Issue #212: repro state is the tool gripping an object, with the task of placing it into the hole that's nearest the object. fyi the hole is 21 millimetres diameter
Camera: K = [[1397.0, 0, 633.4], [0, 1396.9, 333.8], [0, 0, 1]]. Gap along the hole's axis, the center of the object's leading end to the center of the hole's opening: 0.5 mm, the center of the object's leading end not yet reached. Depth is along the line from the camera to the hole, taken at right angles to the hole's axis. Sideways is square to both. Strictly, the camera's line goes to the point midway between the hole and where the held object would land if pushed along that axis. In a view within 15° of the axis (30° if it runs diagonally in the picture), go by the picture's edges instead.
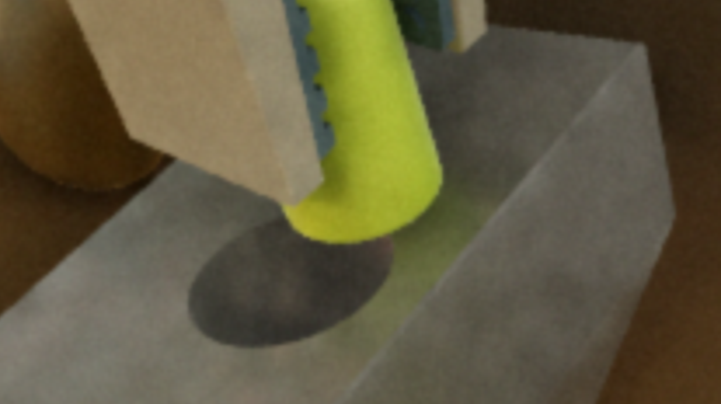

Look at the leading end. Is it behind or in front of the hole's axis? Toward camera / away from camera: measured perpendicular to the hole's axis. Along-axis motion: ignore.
behind
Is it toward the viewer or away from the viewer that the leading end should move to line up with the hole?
toward
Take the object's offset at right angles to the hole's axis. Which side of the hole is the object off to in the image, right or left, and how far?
Right, 10 mm
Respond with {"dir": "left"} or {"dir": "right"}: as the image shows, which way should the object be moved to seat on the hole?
{"dir": "left"}
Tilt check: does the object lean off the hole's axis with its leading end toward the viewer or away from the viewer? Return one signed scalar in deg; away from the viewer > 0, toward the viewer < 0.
1
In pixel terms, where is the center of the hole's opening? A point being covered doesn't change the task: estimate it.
(290, 274)
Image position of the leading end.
(366, 196)
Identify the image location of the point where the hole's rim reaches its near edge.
(311, 336)
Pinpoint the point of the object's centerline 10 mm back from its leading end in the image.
(337, 117)
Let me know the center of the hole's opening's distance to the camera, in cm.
14.4 cm
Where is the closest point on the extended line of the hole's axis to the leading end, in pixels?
(289, 271)
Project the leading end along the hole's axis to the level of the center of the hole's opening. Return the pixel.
(367, 199)
